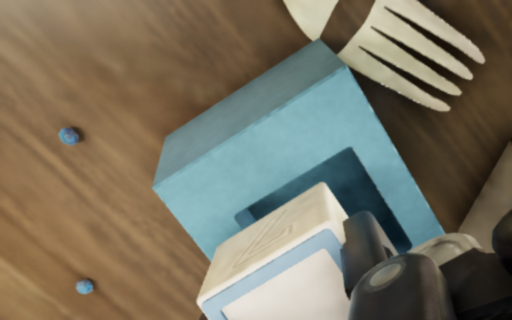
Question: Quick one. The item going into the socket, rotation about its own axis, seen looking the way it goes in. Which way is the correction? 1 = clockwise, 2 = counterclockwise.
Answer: 1
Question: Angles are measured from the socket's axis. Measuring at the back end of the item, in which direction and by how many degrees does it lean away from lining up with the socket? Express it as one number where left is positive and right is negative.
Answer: +4°
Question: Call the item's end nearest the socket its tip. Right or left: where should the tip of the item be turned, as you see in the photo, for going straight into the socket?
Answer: left
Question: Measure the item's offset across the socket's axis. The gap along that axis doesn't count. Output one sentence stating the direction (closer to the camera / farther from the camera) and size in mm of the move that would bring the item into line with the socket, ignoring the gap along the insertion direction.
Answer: Move it 1.1 mm closer to the camera.
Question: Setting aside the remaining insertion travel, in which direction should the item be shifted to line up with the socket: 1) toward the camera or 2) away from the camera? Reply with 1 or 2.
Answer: 1
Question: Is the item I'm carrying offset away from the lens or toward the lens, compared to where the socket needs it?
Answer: It's offset away from the lens.
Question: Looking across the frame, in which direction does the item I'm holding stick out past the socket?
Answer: To the left.
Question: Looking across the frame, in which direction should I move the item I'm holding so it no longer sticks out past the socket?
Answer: To the right.
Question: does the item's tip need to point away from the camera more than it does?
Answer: no
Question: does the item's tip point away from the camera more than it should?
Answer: yes
